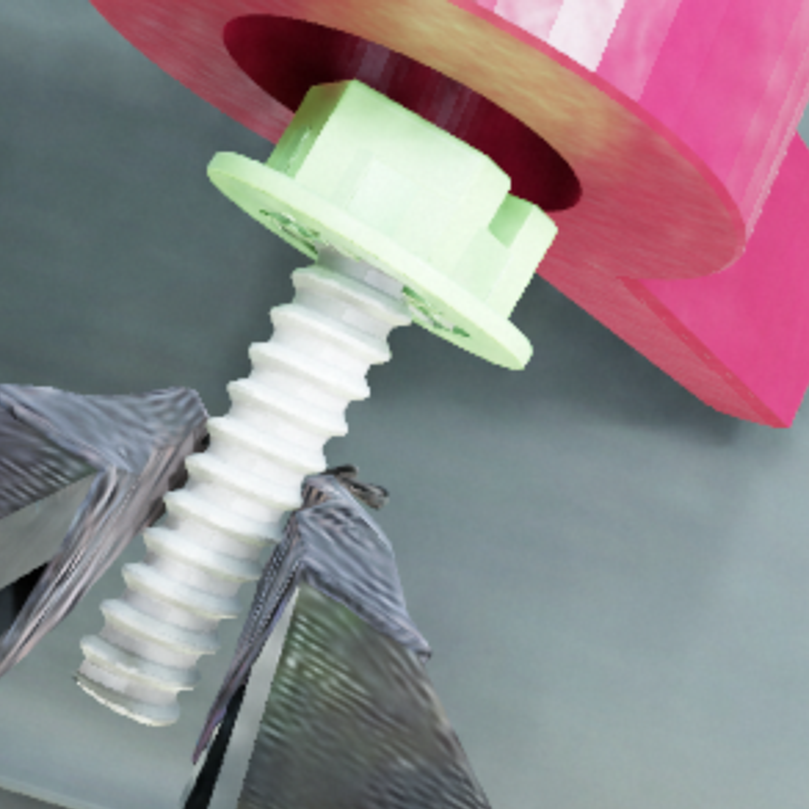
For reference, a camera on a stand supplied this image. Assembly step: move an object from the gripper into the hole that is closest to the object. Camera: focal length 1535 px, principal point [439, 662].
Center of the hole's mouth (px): [403, 121]
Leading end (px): [435, 154]
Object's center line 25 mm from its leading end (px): [299, 387]
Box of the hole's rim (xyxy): [222, 14, 582, 211]
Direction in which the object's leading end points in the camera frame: [0.52, -0.85, -0.09]
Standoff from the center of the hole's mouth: 3.2 mm
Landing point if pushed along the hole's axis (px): [449, 122]

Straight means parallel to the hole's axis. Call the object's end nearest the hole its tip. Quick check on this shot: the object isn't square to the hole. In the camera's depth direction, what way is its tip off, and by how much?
Toward the camera, 4°

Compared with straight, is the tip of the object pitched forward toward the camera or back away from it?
The tip is pitched forward toward the camera.

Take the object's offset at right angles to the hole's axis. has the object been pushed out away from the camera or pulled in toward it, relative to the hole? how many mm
pulled in toward the camera, 6.4 mm

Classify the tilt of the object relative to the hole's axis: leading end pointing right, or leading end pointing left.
Right
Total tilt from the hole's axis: 9°
